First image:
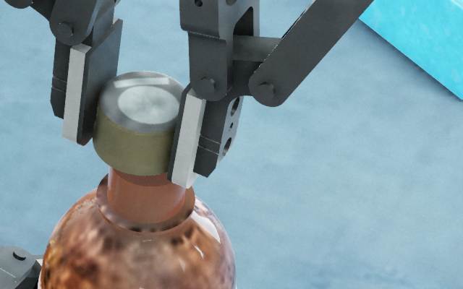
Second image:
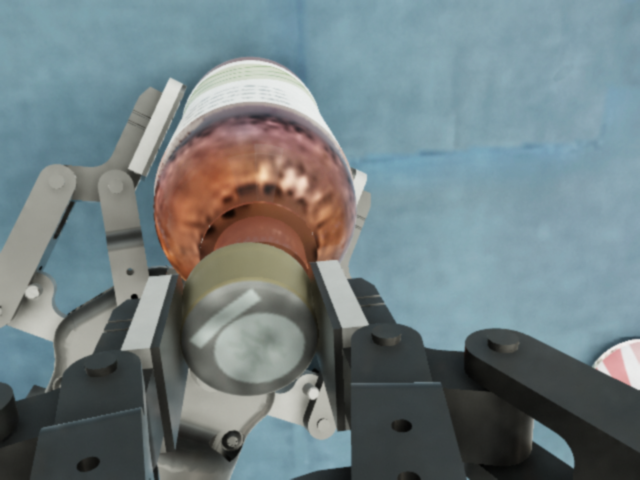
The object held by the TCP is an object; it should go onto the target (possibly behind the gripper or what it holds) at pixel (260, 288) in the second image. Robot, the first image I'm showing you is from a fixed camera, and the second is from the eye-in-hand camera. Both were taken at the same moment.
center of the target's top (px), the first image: [149, 158]
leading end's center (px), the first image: [141, 142]
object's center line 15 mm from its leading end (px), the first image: [145, 106]
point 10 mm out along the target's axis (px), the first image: [150, 135]
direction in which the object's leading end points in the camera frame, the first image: [-0.11, 0.73, 0.68]
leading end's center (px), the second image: [248, 301]
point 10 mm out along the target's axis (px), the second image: [261, 308]
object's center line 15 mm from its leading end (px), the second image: [250, 335]
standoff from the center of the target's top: 5.9 mm
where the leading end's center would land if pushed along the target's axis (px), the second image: [248, 289]
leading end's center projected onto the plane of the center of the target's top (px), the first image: [140, 155]
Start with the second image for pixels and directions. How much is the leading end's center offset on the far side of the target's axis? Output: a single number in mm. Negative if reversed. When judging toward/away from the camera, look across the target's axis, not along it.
0.2
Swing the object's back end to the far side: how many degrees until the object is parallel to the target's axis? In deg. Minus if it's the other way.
1
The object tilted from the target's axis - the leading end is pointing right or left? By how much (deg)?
left, 1°
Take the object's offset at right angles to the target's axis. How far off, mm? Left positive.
3.0 mm
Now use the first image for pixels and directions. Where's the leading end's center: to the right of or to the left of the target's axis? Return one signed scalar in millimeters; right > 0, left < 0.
-2.8
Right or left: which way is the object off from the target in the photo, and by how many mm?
Left, 2.8 mm
